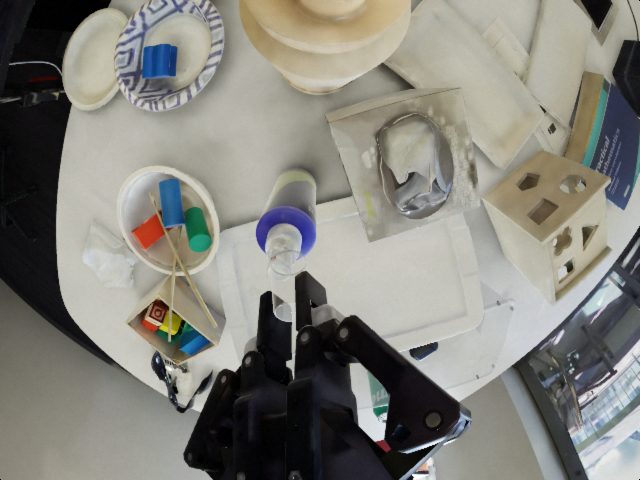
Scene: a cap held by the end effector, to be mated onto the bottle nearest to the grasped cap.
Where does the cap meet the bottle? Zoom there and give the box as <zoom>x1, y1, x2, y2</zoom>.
<zoom>210, 180, 340, 310</zoom>
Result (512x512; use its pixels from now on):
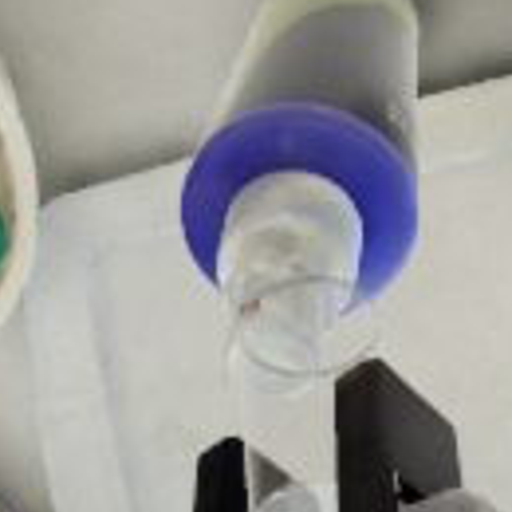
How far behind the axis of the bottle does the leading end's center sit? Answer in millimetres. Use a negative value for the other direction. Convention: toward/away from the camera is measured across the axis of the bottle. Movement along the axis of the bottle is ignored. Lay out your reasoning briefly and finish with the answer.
Leading end at (309, 328), bottle at (270, 365)
Gap along the axis ≈ 4.5 mm
Pushed straight on, it lands at (311, 313)
Its miss has a component of 59.4 px toward the viewer
Scale that way ≈ 4.99 px/mm
Offset = 59.4 / 4.99 = 11.9 mm
=> -11.9
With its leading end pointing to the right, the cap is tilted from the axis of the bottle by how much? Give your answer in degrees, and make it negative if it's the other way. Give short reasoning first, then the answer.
Leading end at (309, 328)
30 mm back along its center line: (323, 482)
If it were straight, that would be at (291, 448)
The difference has a component of 38.5 px to the right
At about 7.24 px/mm, that's 38.5 / 7.24 = 5.3 mm
Its rear end leans asin(5.3 / 30) = 10° that way, so its leading end points to the left
=> -10
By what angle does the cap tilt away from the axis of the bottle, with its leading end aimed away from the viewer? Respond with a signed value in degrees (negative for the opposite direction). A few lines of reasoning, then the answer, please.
If it were straight, the cap would be seen about 34° from end-on
It's seen about 46° from end-on
Its rear end leans 46 - 34 = 12° away from the viewer, so its leading end points toward the viewer
=> -12
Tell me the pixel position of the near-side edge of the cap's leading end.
(322, 275)
